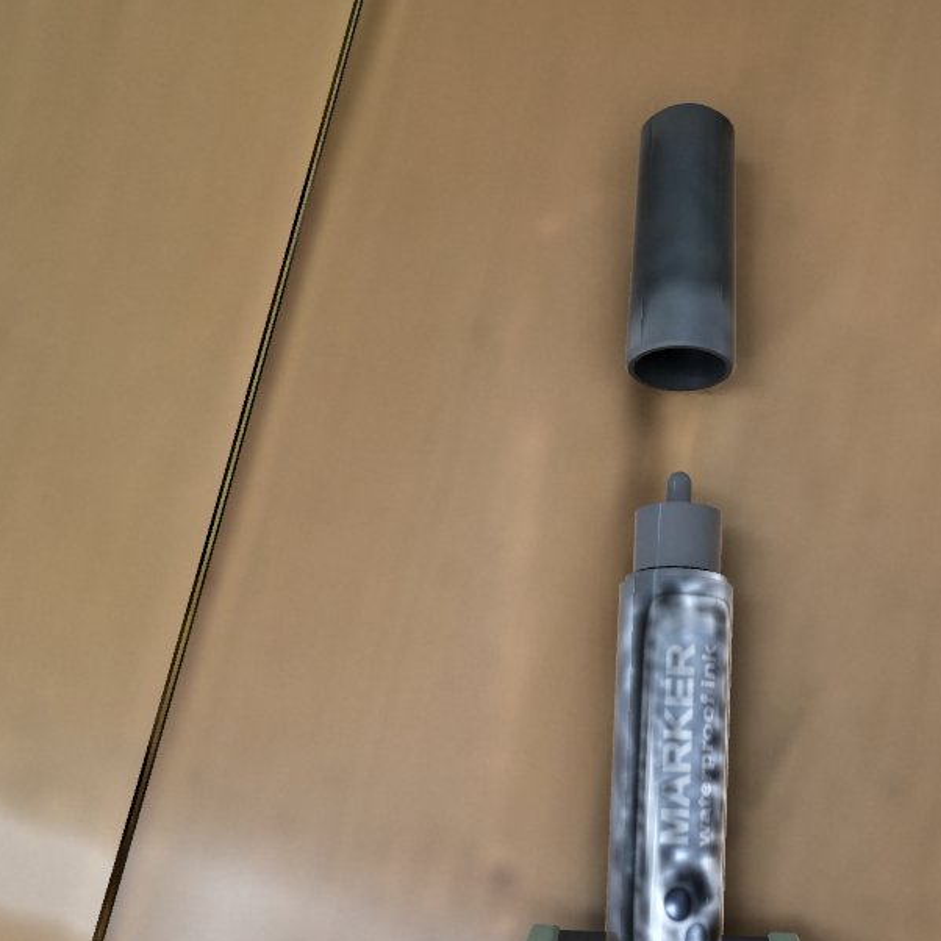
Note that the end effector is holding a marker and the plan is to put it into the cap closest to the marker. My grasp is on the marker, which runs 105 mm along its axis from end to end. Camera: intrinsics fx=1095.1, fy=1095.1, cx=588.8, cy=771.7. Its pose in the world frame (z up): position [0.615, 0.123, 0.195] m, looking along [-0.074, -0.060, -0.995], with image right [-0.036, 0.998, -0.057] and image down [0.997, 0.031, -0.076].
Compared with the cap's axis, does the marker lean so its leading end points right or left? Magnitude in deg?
0°
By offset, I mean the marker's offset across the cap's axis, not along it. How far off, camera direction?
3.0 mm too close to the camera.
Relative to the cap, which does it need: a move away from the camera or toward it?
away
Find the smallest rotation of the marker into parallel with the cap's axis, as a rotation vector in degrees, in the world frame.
[0, -2, 0]
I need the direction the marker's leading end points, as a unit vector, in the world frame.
[-1.00, 0.00, 0.03]
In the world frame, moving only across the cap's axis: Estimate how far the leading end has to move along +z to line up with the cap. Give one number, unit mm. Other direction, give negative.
-3.0
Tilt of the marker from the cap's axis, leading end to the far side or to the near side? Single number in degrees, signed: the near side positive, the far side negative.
2
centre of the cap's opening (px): [680, 369]
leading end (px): [679, 471]
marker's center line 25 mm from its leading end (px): [674, 618]
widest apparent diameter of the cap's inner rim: 93 px
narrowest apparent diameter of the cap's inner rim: 41 px
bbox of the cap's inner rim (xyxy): [634, 348, 726, 389]
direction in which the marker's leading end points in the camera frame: [0.04, -1.00, 0.04]
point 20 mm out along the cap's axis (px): [676, 482]
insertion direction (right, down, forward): [0.04, -1.00, 0.08]
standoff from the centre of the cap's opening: 19.2 mm
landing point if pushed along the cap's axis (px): [683, 361]
